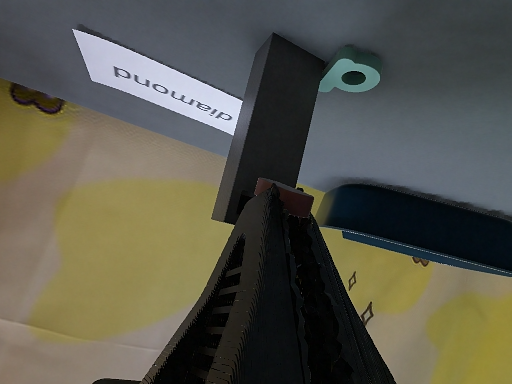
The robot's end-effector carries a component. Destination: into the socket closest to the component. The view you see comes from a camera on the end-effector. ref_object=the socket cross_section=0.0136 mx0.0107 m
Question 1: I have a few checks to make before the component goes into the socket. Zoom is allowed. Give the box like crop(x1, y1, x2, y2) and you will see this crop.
crop(210, 130, 340, 260)
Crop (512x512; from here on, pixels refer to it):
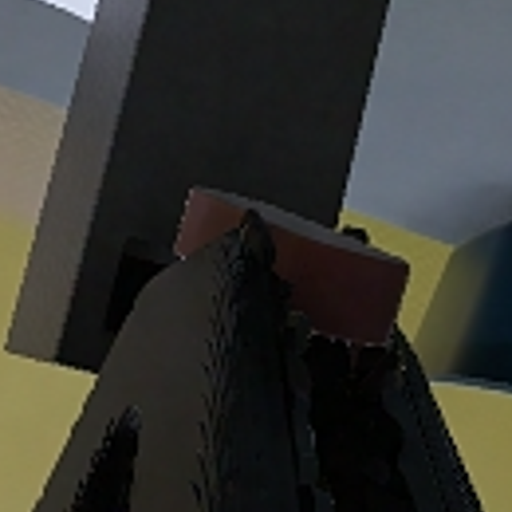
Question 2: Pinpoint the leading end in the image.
(213,224)
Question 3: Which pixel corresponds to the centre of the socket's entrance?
(169,297)
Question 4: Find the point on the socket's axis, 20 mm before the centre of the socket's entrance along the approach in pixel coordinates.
(252,302)
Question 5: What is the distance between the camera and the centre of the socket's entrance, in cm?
12.2 cm
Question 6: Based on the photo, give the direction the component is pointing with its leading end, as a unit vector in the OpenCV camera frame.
[-0.33, -0.20, 0.92]
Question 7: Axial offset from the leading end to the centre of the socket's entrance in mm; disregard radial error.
21 mm
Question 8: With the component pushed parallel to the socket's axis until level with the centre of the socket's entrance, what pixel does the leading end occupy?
(132,231)
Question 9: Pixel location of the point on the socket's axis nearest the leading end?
(257,302)
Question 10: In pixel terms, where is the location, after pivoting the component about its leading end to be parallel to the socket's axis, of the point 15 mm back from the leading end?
(294,216)
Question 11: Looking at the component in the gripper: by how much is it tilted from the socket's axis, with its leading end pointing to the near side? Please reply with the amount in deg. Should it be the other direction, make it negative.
-4
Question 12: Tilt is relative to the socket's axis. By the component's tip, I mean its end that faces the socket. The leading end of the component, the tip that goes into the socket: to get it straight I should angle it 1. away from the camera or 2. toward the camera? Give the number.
2
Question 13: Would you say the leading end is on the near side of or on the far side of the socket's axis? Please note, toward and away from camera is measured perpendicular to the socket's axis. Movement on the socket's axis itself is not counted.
near side
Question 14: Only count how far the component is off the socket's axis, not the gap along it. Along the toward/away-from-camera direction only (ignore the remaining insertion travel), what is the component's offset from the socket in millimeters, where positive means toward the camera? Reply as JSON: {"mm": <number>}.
{"mm": 4}
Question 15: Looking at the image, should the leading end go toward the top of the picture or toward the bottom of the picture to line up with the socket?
down
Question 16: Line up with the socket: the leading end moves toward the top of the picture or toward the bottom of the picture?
down
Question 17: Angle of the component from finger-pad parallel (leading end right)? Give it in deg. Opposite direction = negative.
0
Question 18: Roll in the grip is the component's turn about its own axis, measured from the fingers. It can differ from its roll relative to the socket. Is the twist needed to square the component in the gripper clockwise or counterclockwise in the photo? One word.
clockwise
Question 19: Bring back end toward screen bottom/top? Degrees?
Toward screen top, 13°
